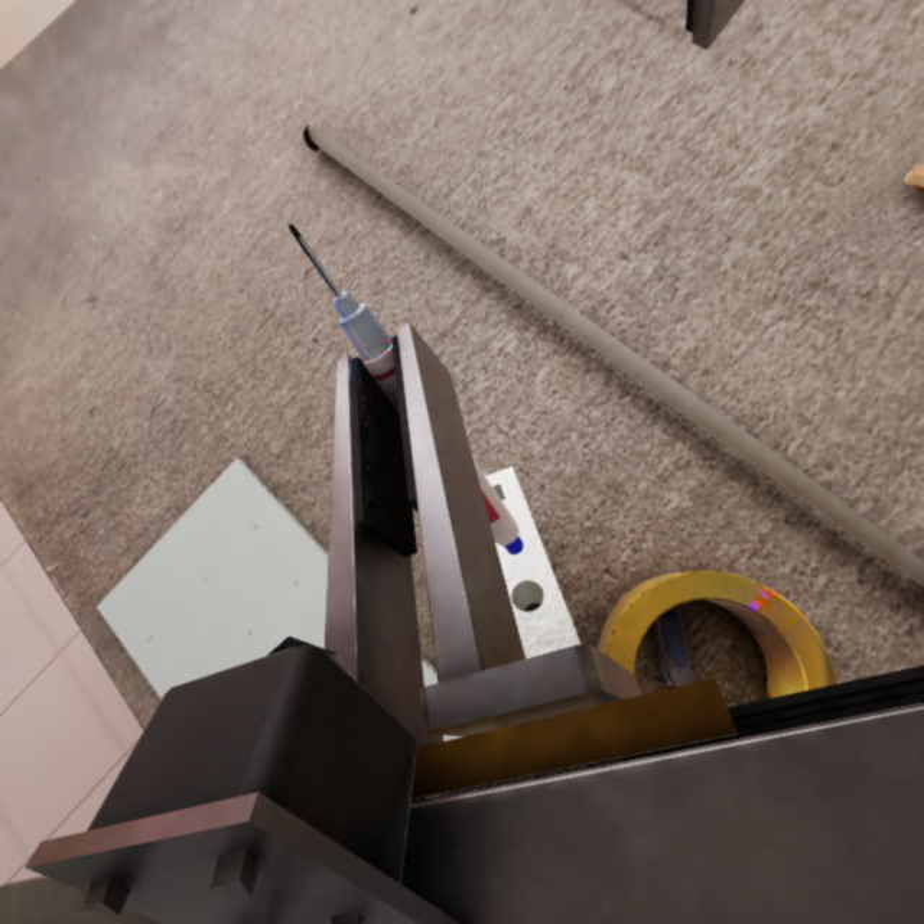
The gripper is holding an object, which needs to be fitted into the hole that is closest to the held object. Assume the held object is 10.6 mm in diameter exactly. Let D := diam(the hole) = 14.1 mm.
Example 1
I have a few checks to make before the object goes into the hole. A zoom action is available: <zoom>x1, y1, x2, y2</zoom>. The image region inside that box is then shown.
<zoom>450, 490, 600, 640</zoom>
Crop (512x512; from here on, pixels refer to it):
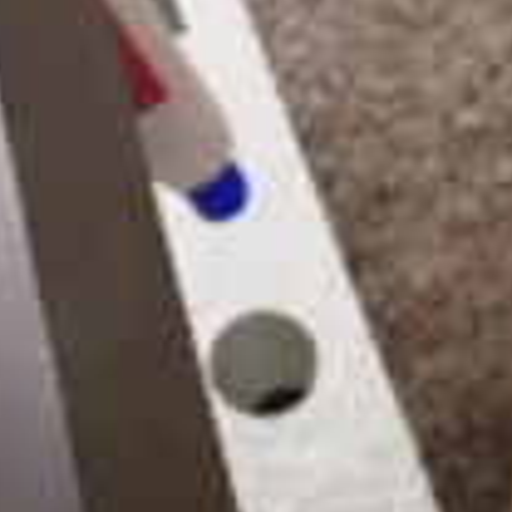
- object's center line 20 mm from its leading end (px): [144, 85]
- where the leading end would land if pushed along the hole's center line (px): [278, 343]
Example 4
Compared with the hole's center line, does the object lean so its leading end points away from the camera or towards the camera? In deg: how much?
towards, 16 degrees
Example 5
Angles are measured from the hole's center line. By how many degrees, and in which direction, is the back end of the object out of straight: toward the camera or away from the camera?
16°, away from the camera
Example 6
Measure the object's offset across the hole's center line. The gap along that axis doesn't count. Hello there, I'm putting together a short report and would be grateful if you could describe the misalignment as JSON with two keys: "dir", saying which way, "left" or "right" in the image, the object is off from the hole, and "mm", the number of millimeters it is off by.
{"dir": "right", "mm": 3}
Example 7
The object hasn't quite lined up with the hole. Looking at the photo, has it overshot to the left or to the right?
It has overshot to the right.
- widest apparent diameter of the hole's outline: 112 px
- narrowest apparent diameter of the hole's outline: 107 px
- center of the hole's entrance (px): [263, 362]
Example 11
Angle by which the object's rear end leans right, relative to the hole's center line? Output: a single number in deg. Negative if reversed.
-10
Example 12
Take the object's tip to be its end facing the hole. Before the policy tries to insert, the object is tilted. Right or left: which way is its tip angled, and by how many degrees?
Right, 10 degrees
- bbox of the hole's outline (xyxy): [207, 310, 319, 417]
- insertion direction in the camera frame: [0.25, 0.58, 0.77]
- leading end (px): [225, 201]
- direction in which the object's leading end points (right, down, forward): [0.47, 0.68, 0.56]
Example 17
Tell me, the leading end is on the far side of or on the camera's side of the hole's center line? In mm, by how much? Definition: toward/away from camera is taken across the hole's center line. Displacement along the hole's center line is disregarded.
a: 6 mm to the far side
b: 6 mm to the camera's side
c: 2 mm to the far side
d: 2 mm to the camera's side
c
